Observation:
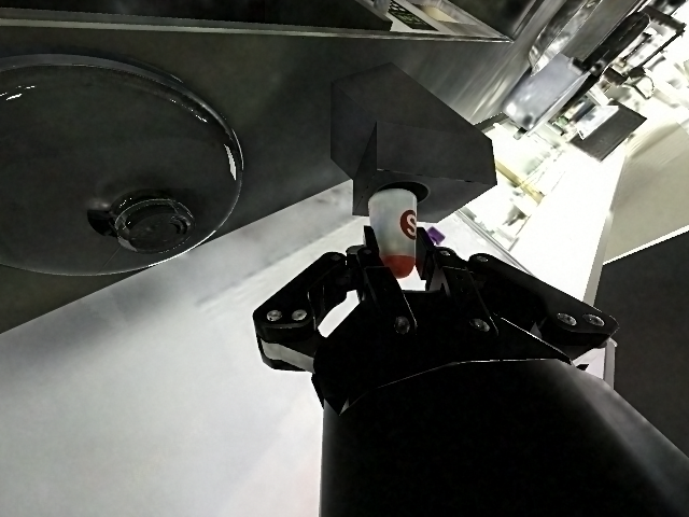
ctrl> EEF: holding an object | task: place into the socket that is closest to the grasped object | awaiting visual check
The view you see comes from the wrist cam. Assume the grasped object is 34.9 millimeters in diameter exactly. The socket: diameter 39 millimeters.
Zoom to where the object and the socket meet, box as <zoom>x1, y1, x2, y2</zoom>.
<zoom>310, 130, 450, 270</zoom>
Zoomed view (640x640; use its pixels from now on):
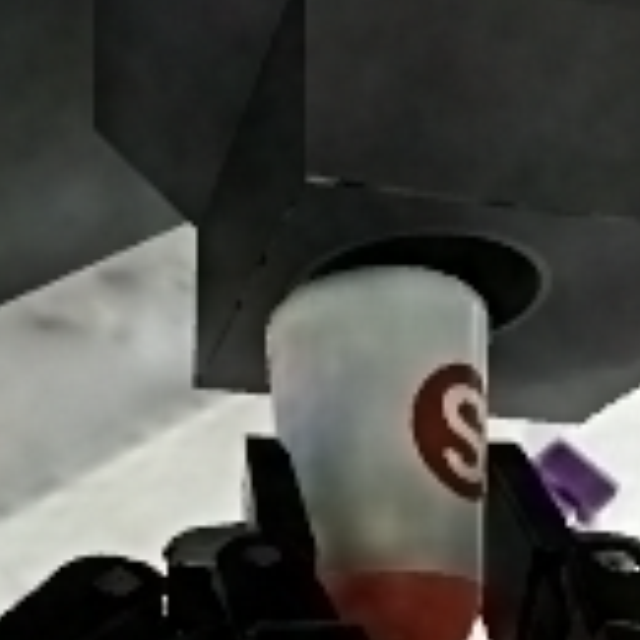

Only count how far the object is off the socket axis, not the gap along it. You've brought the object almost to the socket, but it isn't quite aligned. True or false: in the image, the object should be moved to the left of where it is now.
False

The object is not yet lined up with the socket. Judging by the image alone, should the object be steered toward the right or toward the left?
Toward the right

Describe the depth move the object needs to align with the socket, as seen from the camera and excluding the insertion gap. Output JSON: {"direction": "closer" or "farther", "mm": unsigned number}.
{"direction": "farther", "mm": 2.8}

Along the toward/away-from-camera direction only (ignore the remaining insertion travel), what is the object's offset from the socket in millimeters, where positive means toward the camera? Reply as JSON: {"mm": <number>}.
{"mm": 2.8}

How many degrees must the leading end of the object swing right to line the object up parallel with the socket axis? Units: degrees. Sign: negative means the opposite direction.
+1

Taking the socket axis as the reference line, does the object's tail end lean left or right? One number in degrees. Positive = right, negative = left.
+1
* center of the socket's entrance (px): [414, 298]
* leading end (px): [374, 310]
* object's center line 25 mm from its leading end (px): [379, 458]
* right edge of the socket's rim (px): [540, 288]
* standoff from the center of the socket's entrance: 3.1 mm
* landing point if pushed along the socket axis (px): [374, 293]
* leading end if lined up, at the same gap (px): [414, 315]
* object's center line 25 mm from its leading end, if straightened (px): [376, 457]
